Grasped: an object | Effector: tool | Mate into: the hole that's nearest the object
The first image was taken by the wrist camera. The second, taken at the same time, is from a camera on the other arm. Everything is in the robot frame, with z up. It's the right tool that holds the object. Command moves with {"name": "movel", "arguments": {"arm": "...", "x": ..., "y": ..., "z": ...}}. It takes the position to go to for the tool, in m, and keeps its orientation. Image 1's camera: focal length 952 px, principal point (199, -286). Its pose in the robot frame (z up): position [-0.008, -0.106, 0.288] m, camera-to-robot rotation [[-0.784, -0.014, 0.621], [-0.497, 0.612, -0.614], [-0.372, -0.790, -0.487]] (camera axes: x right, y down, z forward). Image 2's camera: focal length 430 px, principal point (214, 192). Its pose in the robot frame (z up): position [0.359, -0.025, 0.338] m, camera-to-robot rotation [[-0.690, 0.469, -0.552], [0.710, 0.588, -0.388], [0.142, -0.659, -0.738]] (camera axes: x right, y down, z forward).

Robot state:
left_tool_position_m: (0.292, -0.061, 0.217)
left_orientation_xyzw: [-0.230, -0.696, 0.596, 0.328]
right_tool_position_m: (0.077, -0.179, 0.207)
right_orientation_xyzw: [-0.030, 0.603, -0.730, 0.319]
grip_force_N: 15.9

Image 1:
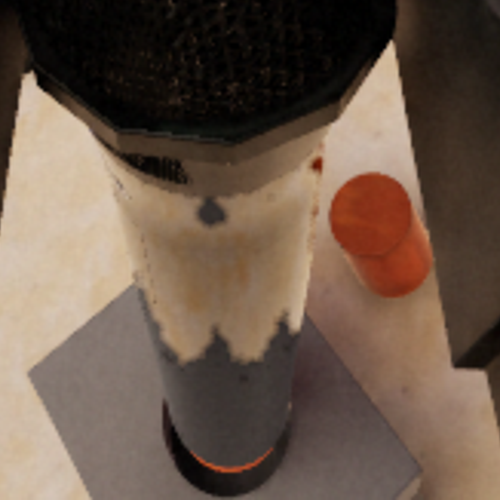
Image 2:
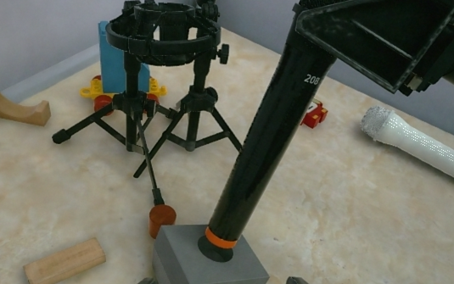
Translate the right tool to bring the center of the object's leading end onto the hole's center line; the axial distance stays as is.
{"name": "movel", "arguments": {"arm": "right", "x": 0.078, "y": -0.178, "z": 0.207}}

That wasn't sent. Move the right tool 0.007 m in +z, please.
{"name": "movel", "arguments": {"arm": "right", "x": 0.077, "y": -0.179, "z": 0.214}}
